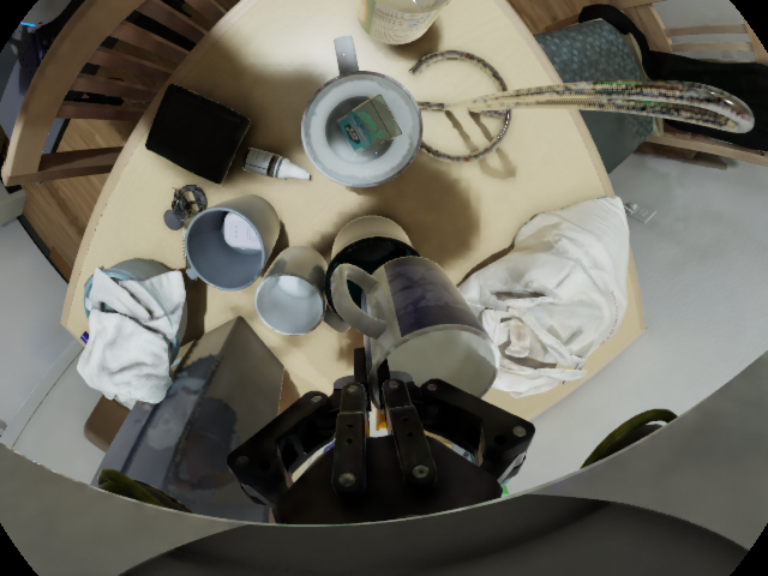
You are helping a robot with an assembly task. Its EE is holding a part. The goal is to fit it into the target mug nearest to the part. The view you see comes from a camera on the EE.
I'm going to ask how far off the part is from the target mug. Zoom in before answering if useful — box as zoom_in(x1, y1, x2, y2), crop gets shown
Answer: zoom_in(240, 120, 500, 380)
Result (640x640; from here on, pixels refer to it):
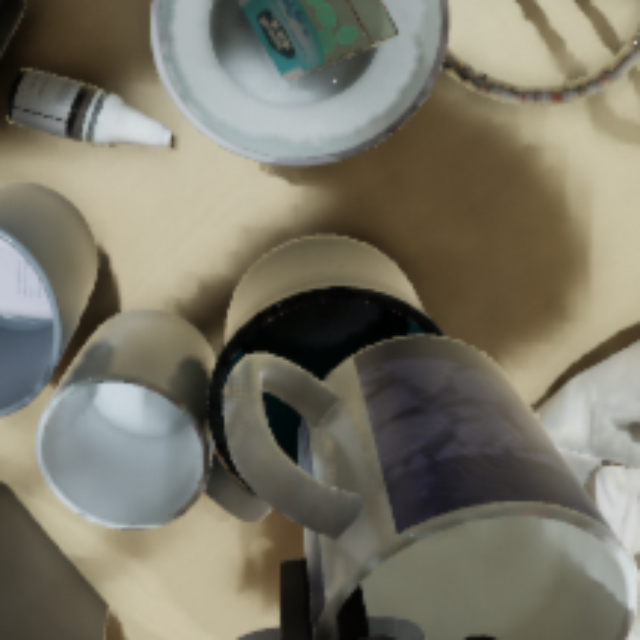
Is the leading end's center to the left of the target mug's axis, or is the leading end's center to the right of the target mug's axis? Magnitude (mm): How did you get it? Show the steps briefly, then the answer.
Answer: Leading end at (412, 440), target mug at (338, 412)
Gap along the axis ≈ 53.2 mm
Pushed straight in, it lands at (390, 370)
Its miss has a component of 60.3 px to the right
Scale that way ≈ 2.55 px/mm
Offset = 60.3 / 2.55 = 23.6 mm
So: right, 23.6 mm
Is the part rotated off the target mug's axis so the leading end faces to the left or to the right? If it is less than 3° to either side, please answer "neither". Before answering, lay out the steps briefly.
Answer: Leading end at (412, 440)
50 mm back along its center line: (444, 532)
If it were straight, that would be at (440, 534)
The difference has a component of 4.2 px to the right
At about 3.67 px/mm, that's 4.2 / 3.67 = 1.1 mm
Its tail end leans asin(1.1 / 50) = 1° that way, so its leading end points to the left
So: neither
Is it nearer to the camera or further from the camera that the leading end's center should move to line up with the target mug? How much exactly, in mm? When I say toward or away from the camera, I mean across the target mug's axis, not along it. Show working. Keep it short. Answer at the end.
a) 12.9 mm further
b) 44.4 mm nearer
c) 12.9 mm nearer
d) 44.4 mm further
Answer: Leading end at (412, 440), target mug at (338, 412)
Gap along the axis ≈ 53.2 mm
Pushed straight in, it lands at (390, 370)
Its miss has a component of 29.1 px nearer to the camera
Scale that way ≈ 2.26 px/mm
Offset = 29.1 / 2.26 = 12.9 mm
So: a
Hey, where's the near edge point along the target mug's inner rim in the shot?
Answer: (310, 303)
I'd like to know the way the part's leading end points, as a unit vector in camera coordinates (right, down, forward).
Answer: [-0.11, -0.47, 0.88]
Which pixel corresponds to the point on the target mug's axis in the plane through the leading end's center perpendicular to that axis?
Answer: (349, 488)
